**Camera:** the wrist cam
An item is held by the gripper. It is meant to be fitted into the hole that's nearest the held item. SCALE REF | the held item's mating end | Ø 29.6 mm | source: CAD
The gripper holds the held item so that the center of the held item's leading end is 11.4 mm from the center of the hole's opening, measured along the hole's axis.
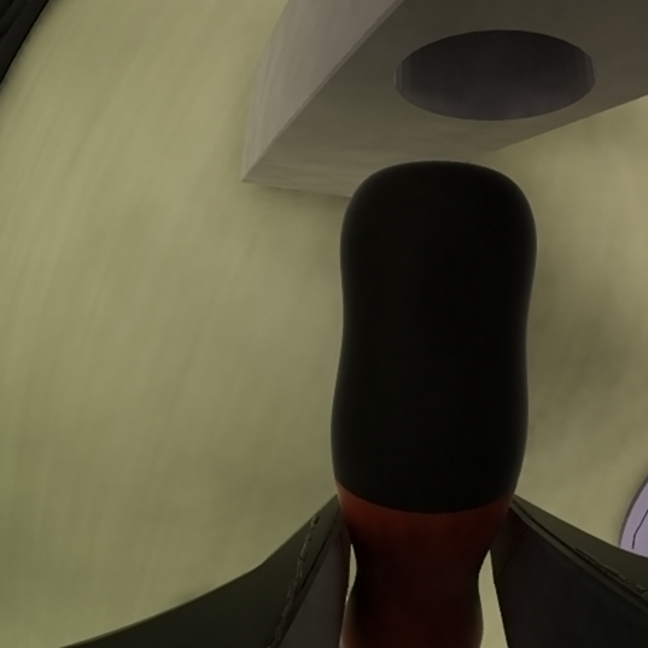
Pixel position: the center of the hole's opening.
x=496, y=84
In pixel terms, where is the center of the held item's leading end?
x=440, y=169
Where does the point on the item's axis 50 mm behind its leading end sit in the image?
x=425, y=480
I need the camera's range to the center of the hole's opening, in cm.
6.7 cm
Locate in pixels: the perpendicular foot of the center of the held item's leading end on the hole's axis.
x=498, y=157
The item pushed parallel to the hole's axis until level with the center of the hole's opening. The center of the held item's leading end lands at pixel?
x=441, y=102
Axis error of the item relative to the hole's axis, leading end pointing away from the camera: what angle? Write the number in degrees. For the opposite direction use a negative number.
-1.3
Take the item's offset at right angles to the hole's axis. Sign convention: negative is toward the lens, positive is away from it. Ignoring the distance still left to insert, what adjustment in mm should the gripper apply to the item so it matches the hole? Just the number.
-6.5
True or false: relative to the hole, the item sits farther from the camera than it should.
True
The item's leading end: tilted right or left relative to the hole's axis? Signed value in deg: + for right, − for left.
0.9
